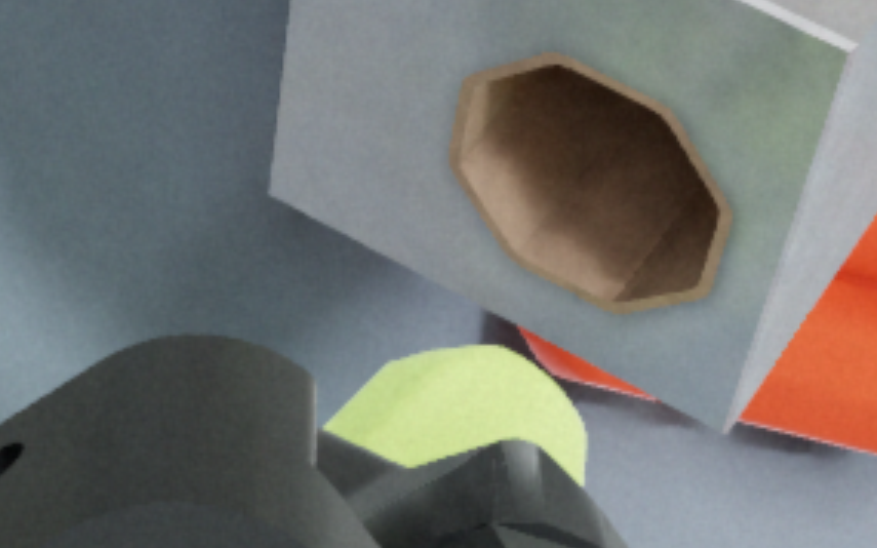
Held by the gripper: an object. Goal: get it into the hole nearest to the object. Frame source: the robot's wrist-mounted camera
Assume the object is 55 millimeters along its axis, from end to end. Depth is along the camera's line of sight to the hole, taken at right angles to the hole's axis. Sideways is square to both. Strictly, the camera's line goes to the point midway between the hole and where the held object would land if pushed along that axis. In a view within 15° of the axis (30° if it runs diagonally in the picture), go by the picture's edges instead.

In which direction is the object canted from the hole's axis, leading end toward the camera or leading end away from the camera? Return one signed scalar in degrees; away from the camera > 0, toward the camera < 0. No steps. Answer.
-13

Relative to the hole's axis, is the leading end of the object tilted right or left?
right

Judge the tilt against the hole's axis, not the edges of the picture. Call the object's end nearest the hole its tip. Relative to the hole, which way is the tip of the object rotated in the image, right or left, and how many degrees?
Right, 6 degrees

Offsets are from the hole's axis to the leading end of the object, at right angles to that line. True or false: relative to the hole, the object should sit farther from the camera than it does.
False

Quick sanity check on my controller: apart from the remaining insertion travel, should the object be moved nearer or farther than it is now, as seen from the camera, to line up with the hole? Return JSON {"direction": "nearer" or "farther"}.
{"direction": "nearer"}
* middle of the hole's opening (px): (585, 187)
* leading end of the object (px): (530, 398)
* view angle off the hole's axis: 49 deg
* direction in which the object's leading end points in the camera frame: [0.65, -0.65, 0.40]
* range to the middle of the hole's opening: 20.5 cm
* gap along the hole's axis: 13 mm
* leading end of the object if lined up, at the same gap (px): (501, 294)
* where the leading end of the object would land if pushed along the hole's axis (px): (611, 291)
